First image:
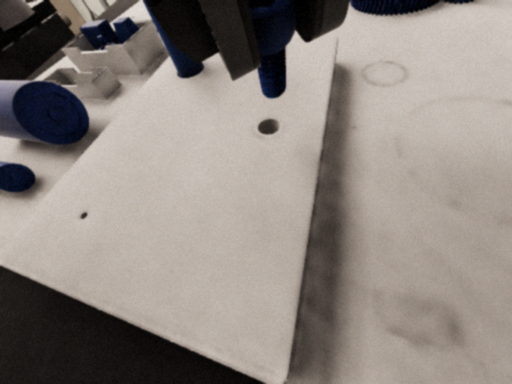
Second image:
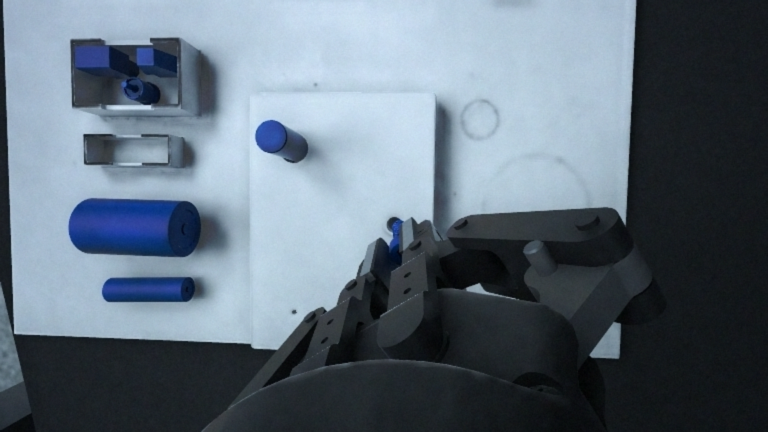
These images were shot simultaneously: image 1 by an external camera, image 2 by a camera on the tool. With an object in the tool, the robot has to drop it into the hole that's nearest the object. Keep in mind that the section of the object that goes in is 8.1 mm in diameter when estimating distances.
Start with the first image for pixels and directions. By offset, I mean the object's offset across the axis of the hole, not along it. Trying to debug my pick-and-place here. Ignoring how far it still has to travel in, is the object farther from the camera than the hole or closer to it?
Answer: Closer

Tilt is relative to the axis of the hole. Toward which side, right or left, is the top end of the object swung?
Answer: left

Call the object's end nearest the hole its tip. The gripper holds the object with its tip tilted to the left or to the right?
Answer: The tip is tilted to the right.

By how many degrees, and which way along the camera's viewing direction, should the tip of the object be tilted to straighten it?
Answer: 23° toward the camera

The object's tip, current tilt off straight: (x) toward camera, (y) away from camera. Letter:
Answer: y

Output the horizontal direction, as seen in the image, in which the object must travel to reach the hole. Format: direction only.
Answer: left

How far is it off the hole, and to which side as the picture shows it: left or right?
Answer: 3 mm to the right
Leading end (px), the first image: [273, 88]
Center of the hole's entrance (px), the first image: [268, 126]
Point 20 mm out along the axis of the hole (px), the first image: [262, 77]
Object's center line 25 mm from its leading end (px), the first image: [264, 8]
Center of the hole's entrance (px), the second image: [394, 225]
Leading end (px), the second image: [400, 227]
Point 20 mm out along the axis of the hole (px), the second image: [393, 227]
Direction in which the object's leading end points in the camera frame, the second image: [-0.02, -0.43, 0.90]
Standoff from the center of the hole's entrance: 16 mm
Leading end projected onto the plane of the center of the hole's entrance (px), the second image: [400, 224]
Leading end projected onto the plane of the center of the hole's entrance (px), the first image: [277, 126]

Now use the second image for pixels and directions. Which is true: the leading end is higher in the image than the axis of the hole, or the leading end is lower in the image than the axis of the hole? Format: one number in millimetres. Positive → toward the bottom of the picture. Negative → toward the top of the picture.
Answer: 0
